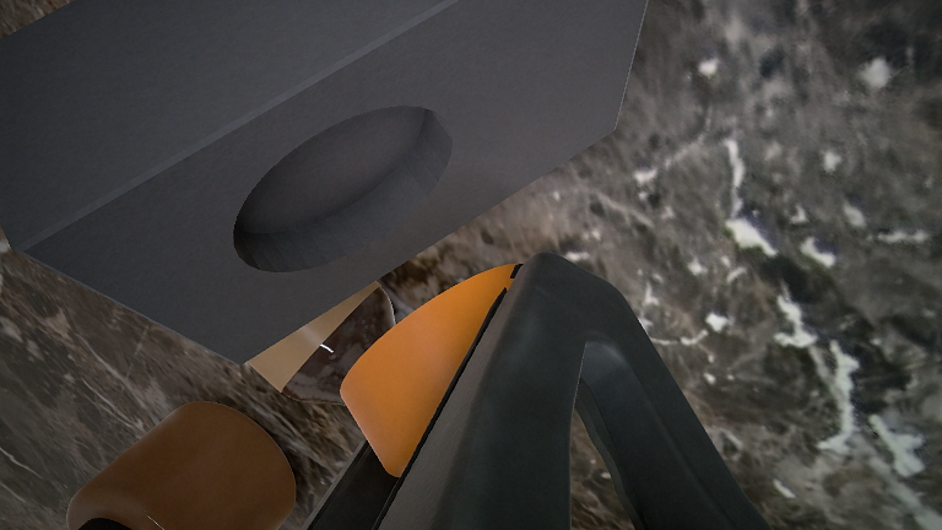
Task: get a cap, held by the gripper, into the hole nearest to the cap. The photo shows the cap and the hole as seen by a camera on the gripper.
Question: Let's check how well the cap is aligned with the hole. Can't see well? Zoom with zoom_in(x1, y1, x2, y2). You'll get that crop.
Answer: zoom_in(100, 0, 630, 530)
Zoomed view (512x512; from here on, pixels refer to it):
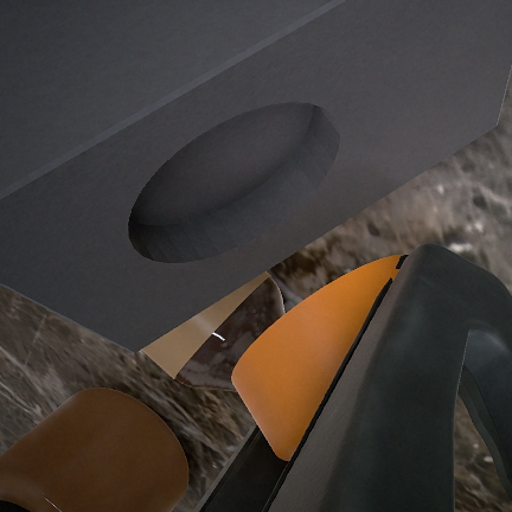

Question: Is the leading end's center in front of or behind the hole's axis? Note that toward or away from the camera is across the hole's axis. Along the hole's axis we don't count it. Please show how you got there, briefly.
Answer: Leading end at (326, 323), hole at (241, 189)
Gap along the axis ≈ 24.6 mm
Pushed straight in, it lands at (247, 202)
Its miss has a component of 13.8 px away from the viewer
Scale that way ≈ 2.95 px/mm
Offset = 13.8 / 2.95 = 4.7 mm
Answer: Behind

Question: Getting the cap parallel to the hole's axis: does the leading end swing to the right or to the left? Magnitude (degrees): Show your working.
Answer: Leading end at (326, 323)
10 mm back along its center line: (363, 377)
If it were straight, that would be at (362, 378)
The difference has a component of 1.2 px to the right
At about 6.79 px/mm, that's 1.2 / 6.79 = 0.2 mm
Its back end leans asin(0.2 / 10) = 1° that way, so its leading end points to the left
Answer: Right, 1 deg
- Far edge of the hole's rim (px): (267, 230)
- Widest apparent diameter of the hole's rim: 239 px
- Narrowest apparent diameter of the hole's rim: 117 px
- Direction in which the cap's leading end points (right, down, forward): [-0.56, -0.77, 0.31]
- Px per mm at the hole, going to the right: 6.4
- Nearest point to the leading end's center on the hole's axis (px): (323, 315)
